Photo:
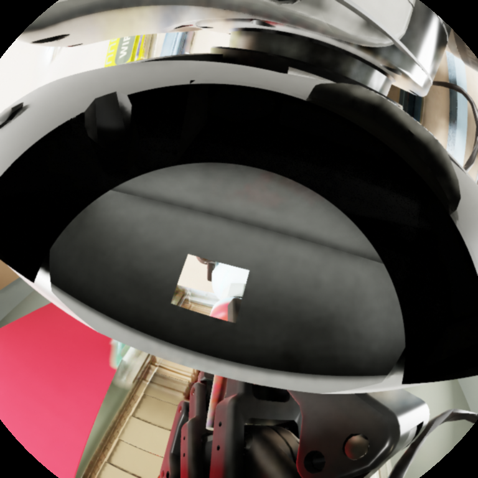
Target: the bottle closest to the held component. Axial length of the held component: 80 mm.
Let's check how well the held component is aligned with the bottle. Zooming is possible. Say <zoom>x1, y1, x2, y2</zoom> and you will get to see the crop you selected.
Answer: <zoom>150, 268, 360, 478</zoom>
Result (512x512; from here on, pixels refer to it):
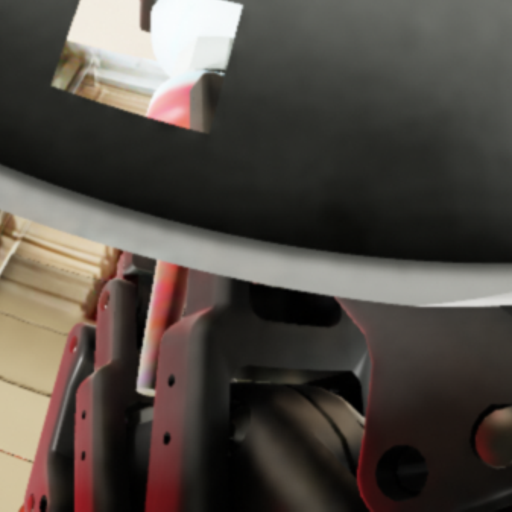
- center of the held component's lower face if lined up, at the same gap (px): (205, 120)
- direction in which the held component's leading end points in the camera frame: [0.09, -0.30, 0.95]

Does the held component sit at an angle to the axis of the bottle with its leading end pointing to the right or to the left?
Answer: left
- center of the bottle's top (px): (210, 99)

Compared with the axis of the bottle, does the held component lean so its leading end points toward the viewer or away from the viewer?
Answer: away
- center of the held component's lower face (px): (203, 115)

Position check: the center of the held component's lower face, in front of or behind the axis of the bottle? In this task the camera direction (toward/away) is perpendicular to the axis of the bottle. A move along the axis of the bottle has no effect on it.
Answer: in front
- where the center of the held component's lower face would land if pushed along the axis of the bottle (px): (208, 94)
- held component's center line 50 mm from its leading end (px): (176, 261)
